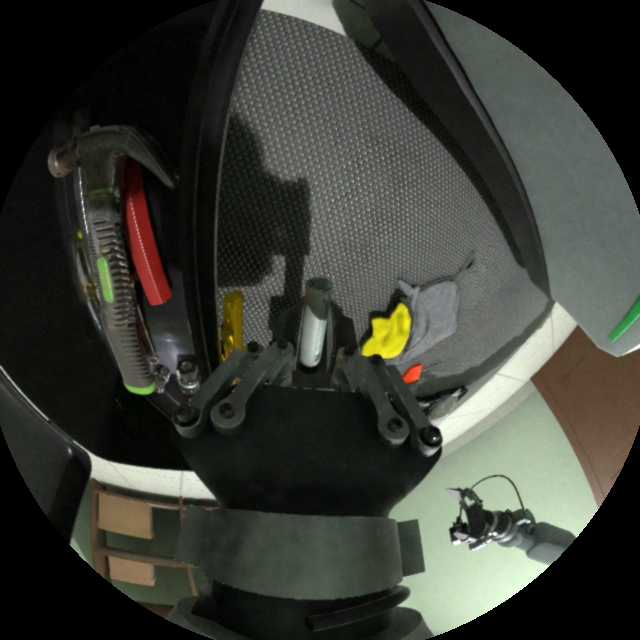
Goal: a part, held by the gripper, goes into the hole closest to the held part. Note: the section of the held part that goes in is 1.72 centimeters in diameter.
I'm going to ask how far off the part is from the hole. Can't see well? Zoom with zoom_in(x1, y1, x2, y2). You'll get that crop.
zoom_in(250, 290, 370, 410)
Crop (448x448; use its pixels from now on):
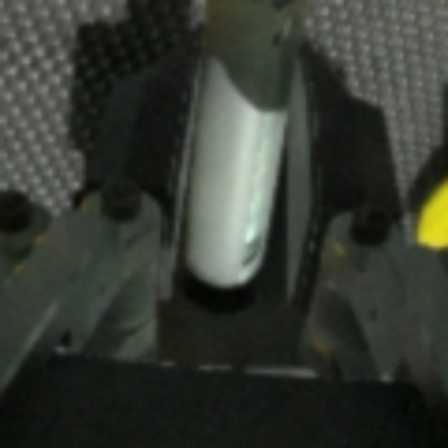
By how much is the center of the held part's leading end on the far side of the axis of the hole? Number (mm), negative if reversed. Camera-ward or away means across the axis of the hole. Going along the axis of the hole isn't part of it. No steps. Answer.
4.9
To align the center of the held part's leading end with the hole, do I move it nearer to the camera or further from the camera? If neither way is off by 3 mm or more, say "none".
nearer
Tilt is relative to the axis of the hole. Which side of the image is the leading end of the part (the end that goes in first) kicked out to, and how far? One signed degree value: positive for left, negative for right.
-5°
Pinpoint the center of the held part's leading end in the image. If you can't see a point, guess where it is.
(222, 258)
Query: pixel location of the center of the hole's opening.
(219, 279)
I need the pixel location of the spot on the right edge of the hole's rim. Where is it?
(261, 290)
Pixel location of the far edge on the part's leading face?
(230, 231)
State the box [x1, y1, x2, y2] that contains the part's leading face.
[184, 230, 260, 287]
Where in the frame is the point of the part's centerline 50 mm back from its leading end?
(246, 79)
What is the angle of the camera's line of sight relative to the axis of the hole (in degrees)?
40°
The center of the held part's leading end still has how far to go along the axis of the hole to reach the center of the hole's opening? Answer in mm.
1.6 mm
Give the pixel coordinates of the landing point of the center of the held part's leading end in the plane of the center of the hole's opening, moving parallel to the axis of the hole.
(221, 262)
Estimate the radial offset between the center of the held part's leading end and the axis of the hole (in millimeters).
5.0 mm
